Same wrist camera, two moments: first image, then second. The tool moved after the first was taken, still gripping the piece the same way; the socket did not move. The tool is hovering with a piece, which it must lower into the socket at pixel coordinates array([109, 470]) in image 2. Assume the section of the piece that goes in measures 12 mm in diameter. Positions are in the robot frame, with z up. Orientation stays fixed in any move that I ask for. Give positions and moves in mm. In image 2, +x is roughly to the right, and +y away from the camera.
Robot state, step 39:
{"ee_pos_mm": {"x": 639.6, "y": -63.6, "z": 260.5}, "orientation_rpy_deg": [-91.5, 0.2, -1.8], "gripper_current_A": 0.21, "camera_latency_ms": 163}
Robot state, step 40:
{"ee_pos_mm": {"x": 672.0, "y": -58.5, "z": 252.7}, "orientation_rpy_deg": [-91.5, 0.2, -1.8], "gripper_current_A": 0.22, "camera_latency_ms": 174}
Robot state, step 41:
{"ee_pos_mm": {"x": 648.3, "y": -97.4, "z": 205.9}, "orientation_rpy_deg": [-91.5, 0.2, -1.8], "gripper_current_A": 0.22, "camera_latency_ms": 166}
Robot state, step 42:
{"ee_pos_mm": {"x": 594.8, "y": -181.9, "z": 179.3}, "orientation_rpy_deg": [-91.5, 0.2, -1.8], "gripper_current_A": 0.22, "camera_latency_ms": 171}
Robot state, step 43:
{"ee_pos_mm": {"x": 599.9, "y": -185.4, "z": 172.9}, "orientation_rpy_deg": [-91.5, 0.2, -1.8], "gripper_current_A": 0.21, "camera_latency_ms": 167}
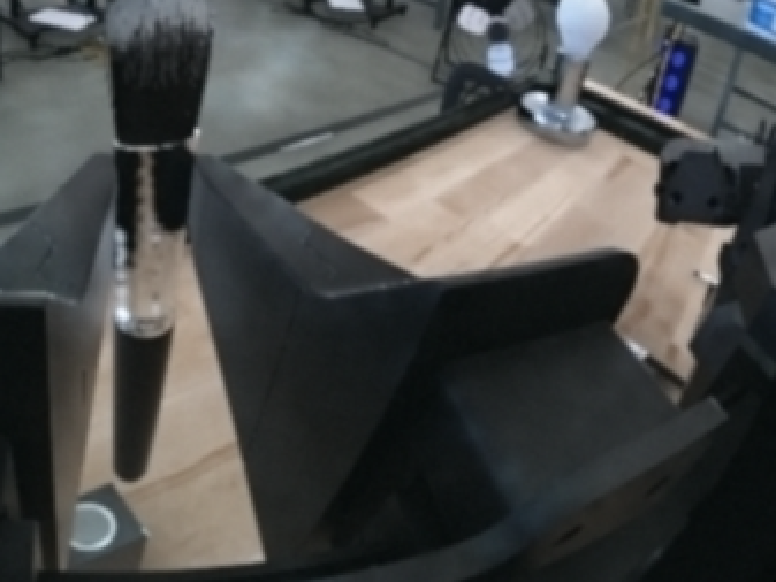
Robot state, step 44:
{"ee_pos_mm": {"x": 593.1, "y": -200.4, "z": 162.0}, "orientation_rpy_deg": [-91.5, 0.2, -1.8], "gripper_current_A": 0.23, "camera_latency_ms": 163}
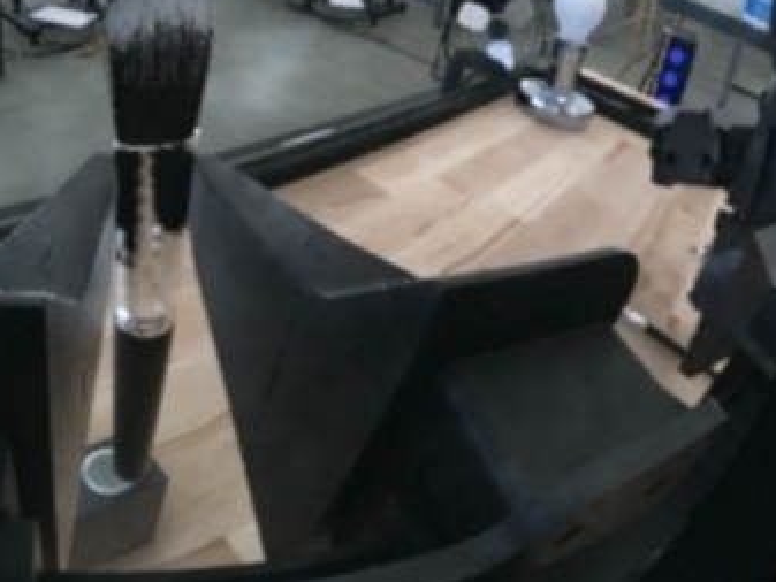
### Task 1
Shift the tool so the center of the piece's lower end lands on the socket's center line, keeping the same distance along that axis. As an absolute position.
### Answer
{"x": 587.3, "y": -197.6, "z": 162.0}
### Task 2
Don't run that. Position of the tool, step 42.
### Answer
{"x": 594.8, "y": -181.9, "z": 179.3}
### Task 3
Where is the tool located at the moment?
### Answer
{"x": 593.1, "y": -200.4, "z": 162.0}
